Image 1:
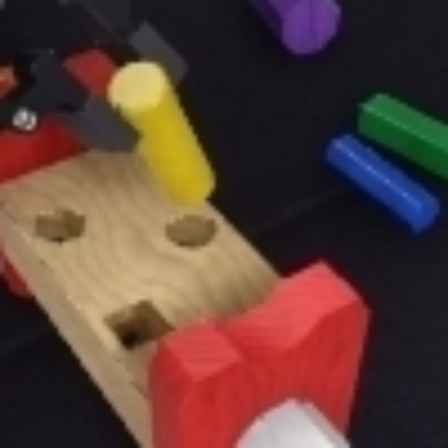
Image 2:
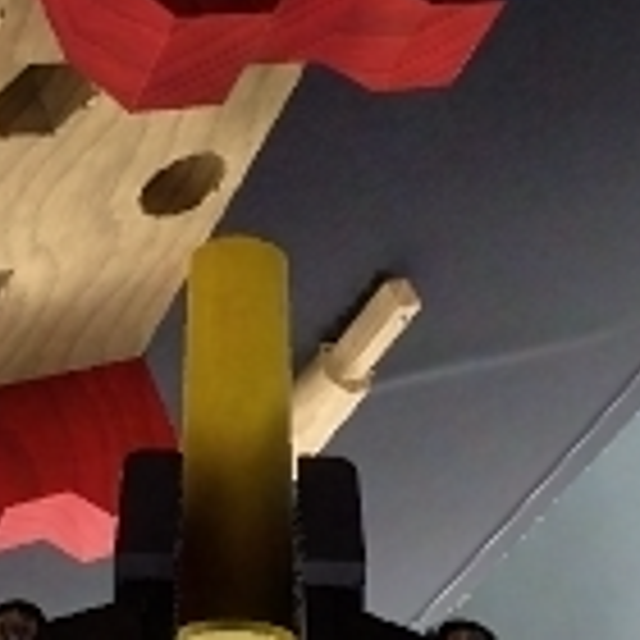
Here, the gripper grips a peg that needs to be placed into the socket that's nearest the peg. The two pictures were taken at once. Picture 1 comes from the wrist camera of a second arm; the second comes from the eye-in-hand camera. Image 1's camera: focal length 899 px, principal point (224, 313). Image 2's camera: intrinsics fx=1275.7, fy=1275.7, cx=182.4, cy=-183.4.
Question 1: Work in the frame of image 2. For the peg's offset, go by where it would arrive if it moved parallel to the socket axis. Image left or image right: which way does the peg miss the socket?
Image right
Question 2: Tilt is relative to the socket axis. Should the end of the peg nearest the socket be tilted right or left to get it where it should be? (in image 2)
left
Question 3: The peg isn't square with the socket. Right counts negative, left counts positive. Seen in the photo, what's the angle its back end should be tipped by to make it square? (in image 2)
-24°
